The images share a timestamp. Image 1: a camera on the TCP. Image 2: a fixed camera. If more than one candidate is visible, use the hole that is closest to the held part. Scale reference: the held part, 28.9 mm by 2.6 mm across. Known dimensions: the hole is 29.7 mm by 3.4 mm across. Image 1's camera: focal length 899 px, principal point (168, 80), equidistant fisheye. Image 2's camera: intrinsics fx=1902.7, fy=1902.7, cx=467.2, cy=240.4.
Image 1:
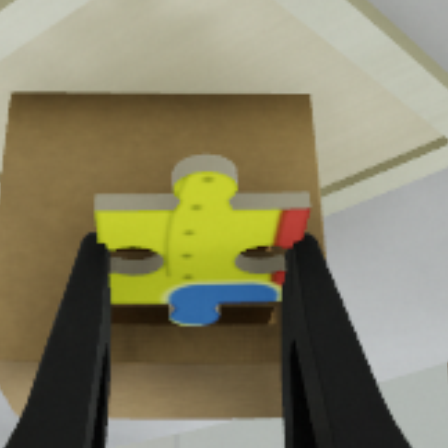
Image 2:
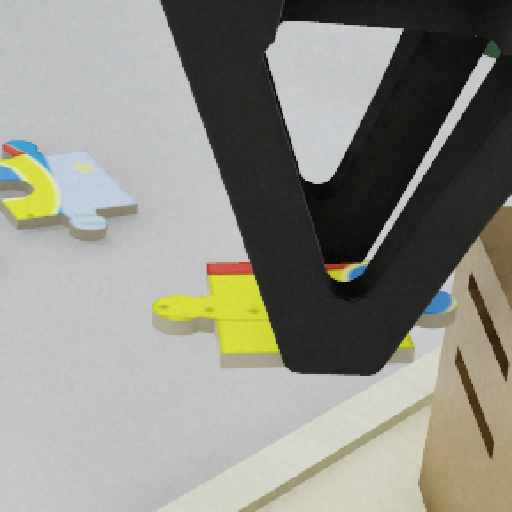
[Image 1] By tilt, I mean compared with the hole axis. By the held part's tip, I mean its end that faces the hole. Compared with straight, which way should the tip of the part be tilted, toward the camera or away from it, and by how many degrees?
Away from the camera, 4.2°
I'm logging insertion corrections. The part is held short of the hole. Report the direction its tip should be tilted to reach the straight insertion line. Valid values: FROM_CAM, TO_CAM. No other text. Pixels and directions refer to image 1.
FROM_CAM
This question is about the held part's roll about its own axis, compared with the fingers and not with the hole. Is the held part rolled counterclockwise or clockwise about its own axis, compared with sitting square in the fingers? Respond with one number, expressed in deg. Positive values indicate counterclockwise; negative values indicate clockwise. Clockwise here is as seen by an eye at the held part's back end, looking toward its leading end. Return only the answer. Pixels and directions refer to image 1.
0.9
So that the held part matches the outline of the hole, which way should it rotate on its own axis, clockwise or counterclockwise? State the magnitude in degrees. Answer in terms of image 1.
0.9° clockwise
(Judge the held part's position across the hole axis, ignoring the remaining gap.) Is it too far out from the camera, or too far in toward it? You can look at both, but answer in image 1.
Too far in toward the camera, 2.7 mm.
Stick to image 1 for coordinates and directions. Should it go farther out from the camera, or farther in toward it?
Farther out from the camera, 2.7 mm.
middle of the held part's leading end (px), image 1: (193, 319)
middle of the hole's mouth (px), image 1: (191, 316)
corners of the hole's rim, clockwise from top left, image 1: (107, 306), (274, 306), (275, 324), (106, 324)
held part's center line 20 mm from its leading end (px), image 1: (197, 265)
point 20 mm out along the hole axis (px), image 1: (195, 272)
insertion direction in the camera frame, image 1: [-0.01, 0.58, 0.82]
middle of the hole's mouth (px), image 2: (487, 324)
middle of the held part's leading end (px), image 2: (456, 307)
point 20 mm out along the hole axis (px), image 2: (364, 319)
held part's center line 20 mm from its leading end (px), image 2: (330, 311)
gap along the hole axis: 5.6 mm
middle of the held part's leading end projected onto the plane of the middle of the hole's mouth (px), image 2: (490, 309)
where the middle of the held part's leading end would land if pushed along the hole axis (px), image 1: (192, 330)
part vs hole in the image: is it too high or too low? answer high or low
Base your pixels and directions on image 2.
high
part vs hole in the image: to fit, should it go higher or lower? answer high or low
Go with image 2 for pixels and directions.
low
